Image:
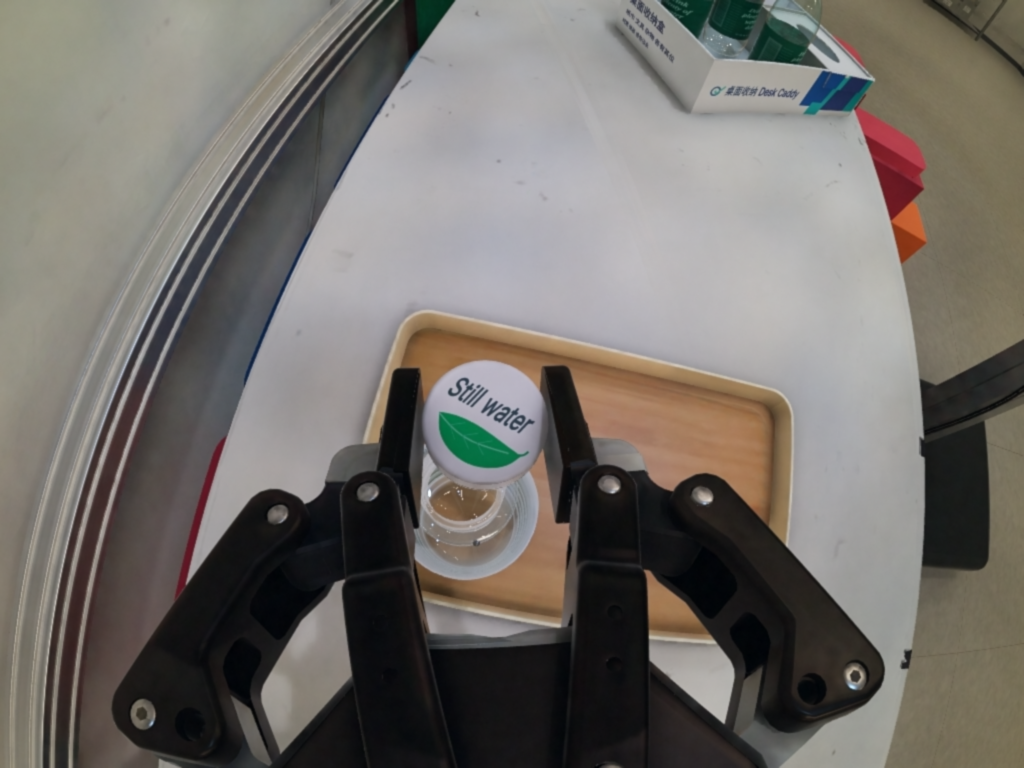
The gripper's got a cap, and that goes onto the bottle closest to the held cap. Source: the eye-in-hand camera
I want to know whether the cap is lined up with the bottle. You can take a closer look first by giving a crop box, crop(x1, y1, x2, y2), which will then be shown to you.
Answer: crop(310, 270, 650, 610)
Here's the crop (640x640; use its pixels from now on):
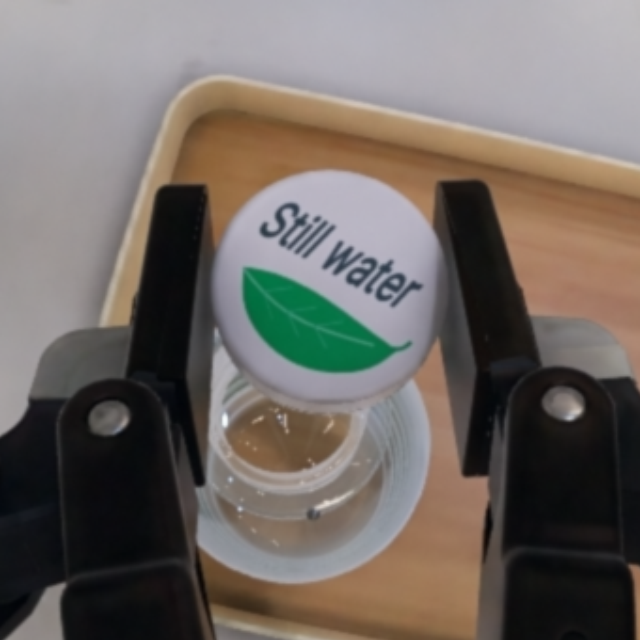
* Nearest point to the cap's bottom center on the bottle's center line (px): (282, 395)
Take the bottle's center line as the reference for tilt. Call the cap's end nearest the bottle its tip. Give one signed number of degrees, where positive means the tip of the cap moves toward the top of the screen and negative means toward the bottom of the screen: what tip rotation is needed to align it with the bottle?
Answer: -4
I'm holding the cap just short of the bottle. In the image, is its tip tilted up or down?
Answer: Up
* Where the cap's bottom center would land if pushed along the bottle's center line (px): (327, 312)
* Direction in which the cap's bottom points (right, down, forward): [-0.07, 0.27, 0.96]
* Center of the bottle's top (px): (283, 401)
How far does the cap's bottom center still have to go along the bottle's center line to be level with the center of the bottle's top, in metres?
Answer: Hard to tell from nearly end-on: probably 0.0000 to 0.0140 m. A side view would help.
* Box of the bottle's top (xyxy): [198, 317, 369, 486]
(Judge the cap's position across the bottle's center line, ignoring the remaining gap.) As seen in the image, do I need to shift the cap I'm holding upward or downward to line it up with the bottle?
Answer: downward
